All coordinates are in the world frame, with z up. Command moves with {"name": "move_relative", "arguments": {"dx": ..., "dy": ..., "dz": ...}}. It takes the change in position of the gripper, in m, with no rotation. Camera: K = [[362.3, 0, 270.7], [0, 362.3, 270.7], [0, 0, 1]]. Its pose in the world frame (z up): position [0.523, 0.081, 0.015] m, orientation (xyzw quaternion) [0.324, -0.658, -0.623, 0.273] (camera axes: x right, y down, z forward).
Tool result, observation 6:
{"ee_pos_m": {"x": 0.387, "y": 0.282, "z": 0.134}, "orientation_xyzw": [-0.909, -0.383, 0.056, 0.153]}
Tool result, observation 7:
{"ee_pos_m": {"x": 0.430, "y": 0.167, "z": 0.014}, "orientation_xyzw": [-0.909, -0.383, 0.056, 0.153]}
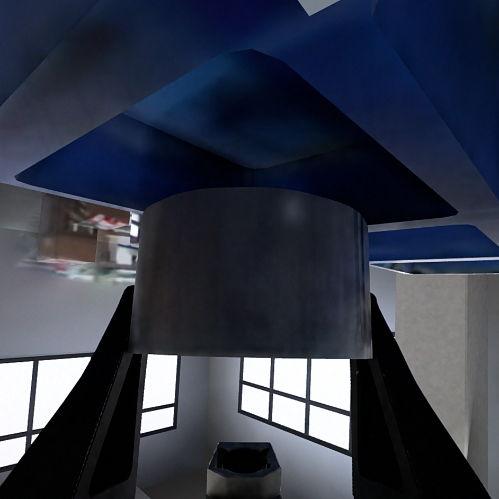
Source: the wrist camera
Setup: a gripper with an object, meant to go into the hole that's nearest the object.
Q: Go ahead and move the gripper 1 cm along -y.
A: {"name": "move_relative", "arguments": {"dx": 0.000, "dy": -0.010, "dz": 0.000}}
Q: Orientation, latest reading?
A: [-0.909, -0.383, 0.056, 0.153]
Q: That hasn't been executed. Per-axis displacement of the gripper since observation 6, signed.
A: {"x": 0.043, "y": -0.115, "z": -0.120}
